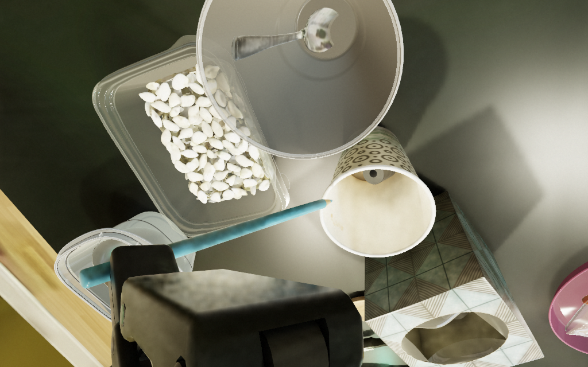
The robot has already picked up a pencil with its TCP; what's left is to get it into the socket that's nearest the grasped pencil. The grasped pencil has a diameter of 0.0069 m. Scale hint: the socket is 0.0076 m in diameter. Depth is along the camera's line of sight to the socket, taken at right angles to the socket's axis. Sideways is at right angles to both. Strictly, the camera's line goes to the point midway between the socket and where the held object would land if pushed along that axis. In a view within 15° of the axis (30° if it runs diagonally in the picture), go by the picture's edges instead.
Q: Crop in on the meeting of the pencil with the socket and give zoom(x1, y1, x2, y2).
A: zoom(310, 130, 410, 230)
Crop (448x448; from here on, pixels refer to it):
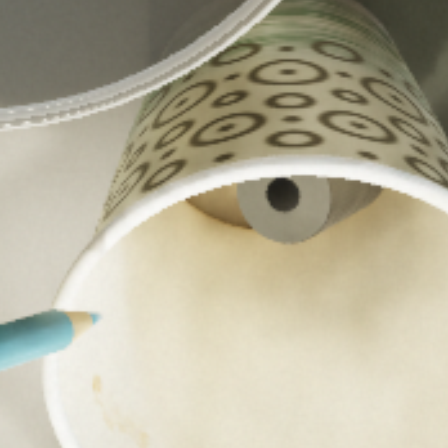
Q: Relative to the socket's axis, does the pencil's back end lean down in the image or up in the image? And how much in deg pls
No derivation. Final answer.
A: up, 5.2°
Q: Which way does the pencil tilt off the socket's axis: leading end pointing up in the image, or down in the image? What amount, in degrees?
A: down, 5.2°
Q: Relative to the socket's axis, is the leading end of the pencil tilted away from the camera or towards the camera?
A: away
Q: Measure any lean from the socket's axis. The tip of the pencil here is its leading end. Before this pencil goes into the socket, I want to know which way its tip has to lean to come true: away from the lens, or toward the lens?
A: Toward the lens
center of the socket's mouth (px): [282, 194]
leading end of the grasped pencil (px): [100, 316]
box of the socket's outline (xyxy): [266, 177, 300, 212]
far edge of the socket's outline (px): [268, 202]
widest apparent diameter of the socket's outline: 36 px
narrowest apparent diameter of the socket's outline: 33 px
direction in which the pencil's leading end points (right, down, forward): [0.59, -0.12, 0.80]
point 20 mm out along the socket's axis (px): [241, 215]
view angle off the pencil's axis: 31.8°
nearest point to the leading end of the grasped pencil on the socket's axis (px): [89, 288]
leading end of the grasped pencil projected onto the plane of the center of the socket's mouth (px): [291, 217]
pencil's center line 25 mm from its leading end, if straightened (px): [18, 358]
